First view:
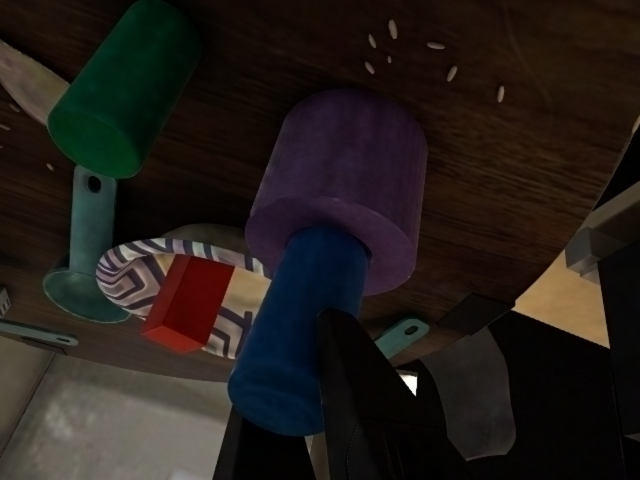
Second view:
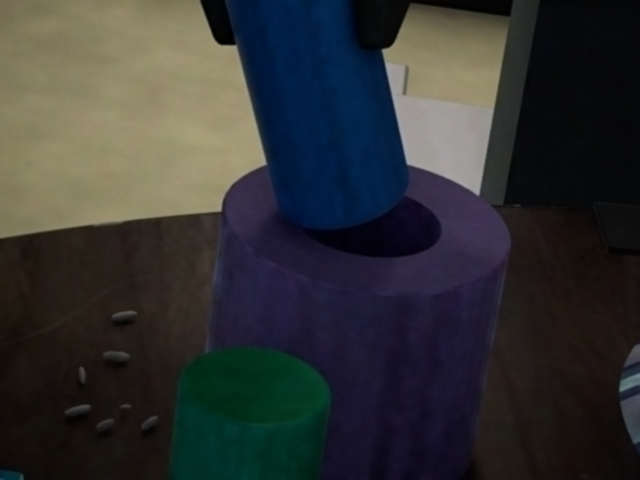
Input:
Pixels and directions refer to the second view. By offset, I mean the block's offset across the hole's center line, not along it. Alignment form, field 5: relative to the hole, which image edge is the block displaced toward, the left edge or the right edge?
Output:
Left edge
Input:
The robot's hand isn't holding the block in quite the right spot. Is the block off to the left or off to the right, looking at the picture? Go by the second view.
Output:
It's off to the left.
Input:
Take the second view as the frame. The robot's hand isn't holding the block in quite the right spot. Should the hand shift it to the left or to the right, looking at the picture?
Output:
It should shift it to the right.
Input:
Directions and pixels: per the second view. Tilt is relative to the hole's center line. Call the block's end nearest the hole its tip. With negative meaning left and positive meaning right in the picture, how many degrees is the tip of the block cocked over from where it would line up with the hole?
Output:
18°
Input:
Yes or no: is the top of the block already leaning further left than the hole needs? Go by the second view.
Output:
yes
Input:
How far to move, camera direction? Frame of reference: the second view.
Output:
2 mm away from the camera.
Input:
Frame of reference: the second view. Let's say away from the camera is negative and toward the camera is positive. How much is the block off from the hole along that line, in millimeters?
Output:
+2 mm
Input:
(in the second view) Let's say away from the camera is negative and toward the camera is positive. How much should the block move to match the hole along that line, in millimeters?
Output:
-2 mm
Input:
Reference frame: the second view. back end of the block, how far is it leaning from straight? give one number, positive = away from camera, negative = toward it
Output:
-7°
